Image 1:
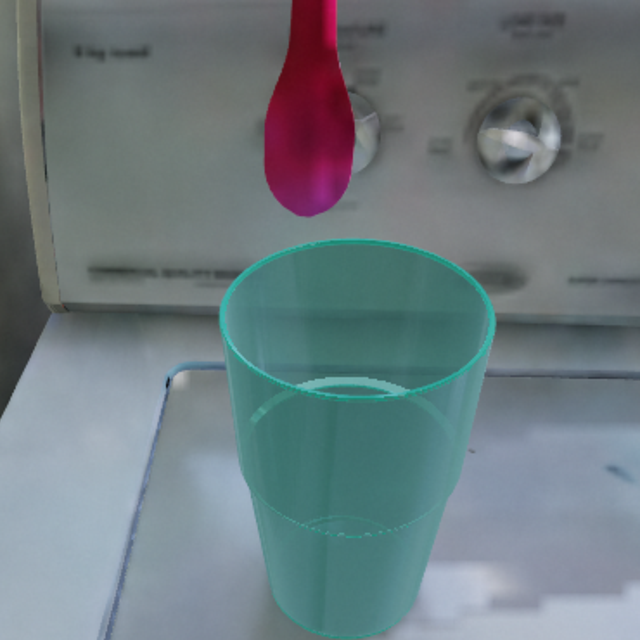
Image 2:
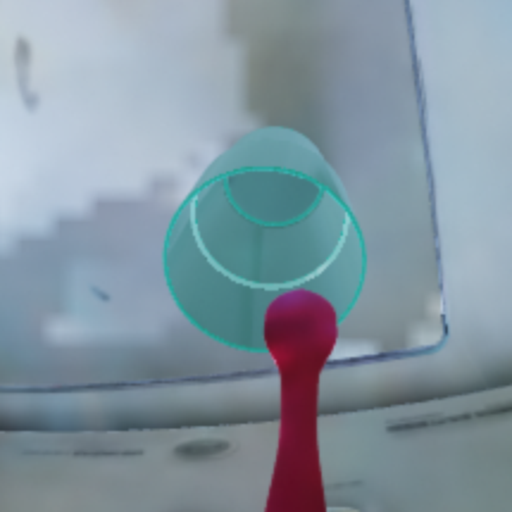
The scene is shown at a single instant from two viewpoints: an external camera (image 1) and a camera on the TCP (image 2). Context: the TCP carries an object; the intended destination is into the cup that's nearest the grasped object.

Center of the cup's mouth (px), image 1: (355, 308)
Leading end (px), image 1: (304, 216)
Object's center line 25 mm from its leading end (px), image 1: (307, 127)
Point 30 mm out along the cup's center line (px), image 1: (359, 223)
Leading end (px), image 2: (301, 291)
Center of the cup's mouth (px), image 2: (264, 265)
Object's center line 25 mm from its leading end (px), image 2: (300, 330)
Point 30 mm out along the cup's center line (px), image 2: (260, 296)
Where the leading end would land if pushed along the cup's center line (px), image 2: (301, 257)
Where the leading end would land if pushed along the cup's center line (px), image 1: (304, 309)
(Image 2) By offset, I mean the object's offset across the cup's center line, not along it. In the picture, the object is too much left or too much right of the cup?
Too much right
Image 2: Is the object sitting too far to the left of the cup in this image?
No
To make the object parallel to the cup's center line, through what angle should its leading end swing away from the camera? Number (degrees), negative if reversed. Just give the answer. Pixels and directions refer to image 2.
7
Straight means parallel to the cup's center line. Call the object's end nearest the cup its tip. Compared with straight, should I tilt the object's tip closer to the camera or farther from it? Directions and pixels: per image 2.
Farther from the camera.
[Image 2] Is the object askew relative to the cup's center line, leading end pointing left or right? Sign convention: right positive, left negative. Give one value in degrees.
1
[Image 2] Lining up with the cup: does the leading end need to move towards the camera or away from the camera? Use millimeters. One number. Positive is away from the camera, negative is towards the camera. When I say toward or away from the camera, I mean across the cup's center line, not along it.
4.6
